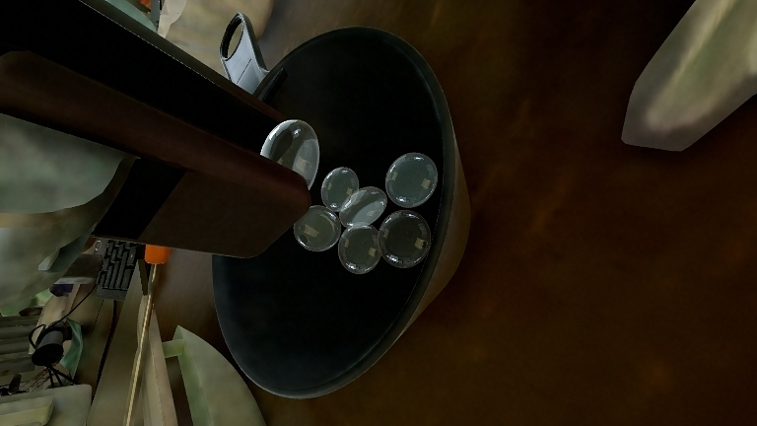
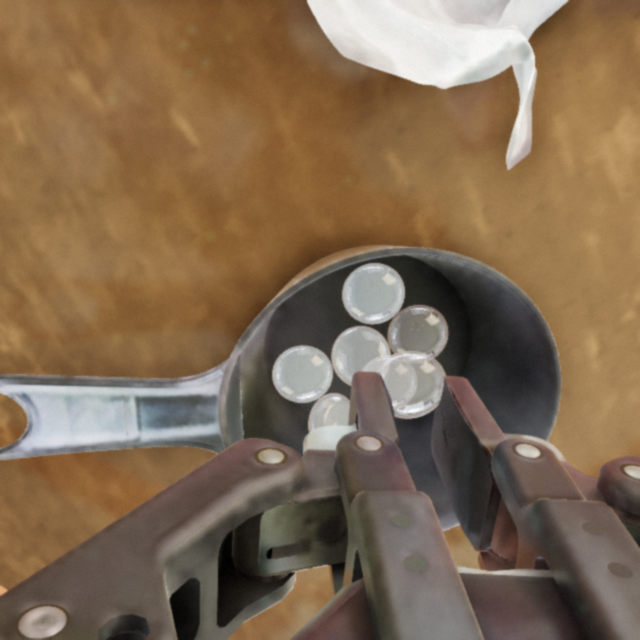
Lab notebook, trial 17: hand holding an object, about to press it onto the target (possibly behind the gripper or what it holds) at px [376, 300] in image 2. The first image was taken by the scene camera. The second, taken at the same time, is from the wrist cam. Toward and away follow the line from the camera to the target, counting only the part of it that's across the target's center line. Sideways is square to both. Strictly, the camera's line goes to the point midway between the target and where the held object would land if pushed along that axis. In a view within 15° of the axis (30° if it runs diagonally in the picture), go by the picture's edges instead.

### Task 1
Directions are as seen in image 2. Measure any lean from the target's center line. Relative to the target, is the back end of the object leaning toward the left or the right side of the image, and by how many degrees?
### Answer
Toward the left side, 8.2 degrees
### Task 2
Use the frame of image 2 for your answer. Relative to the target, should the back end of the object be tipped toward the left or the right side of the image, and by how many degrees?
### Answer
Toward the right side, 8.2 degrees
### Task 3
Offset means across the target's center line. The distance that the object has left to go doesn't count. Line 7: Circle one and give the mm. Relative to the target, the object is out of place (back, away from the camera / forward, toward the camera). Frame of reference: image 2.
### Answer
Back, away from the camera, 10 mm
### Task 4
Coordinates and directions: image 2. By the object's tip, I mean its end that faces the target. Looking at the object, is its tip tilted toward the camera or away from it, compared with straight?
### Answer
toward
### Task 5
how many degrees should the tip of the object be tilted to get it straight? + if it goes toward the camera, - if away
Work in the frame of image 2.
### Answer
-6.3°
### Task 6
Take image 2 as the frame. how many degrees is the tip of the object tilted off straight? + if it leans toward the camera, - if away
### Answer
+6.3°
